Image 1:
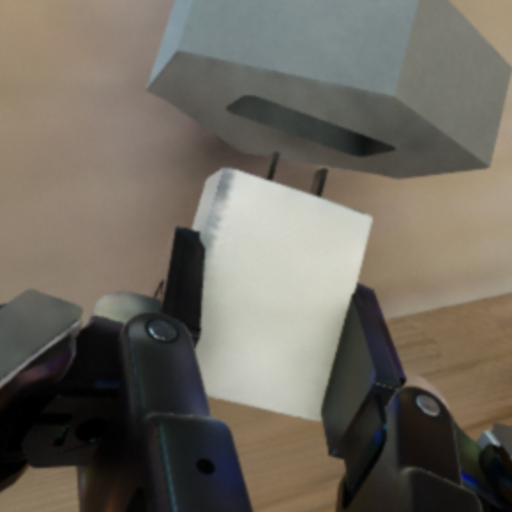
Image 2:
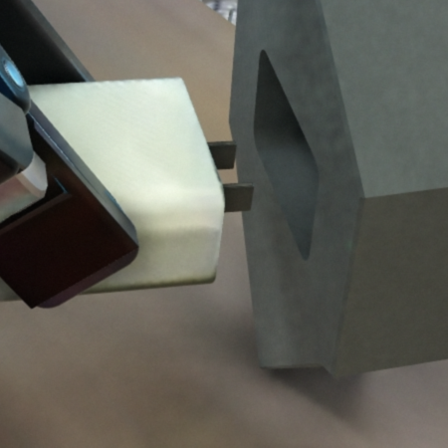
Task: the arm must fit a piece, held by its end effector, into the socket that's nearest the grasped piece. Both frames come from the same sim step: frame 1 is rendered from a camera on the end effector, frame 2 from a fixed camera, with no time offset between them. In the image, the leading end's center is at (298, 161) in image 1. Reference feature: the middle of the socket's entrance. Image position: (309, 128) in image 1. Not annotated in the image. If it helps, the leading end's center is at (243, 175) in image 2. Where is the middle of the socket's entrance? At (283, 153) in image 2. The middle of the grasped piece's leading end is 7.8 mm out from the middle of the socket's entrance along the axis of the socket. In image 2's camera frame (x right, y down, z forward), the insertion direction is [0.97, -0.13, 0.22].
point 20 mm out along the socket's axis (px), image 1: (287, 208)
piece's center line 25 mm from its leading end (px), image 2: (112, 184)
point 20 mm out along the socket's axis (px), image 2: (179, 165)
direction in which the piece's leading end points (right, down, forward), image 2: [0.96, -0.08, 0.25]
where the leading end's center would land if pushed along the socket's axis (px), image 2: (283, 170)
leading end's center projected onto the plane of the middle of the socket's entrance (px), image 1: (306, 131)
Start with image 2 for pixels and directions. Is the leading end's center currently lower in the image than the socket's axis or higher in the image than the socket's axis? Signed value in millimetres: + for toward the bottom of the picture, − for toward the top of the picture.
3.2
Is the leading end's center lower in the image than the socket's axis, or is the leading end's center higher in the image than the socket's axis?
lower
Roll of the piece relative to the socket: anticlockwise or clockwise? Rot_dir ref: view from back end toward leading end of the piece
anticlockwise
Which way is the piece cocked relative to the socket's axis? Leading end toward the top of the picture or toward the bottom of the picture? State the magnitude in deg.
down, 3°
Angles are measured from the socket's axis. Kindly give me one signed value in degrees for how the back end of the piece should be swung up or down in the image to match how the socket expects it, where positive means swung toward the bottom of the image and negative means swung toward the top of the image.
+3°
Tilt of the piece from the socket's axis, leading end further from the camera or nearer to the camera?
further
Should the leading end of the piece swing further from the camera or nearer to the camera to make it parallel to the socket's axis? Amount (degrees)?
nearer, 2°
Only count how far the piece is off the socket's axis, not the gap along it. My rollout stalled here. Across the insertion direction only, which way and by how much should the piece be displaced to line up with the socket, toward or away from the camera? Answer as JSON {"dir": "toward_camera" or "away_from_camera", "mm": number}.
{"dir": "toward_camera", "mm": 1.8}
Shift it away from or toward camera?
Toward
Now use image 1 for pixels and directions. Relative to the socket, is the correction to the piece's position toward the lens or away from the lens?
Toward the lens
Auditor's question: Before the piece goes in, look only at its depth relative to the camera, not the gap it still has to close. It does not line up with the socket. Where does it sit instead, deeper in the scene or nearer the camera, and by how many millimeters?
Deeper in the scene, 3.6 mm
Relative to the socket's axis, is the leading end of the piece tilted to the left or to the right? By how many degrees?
0°
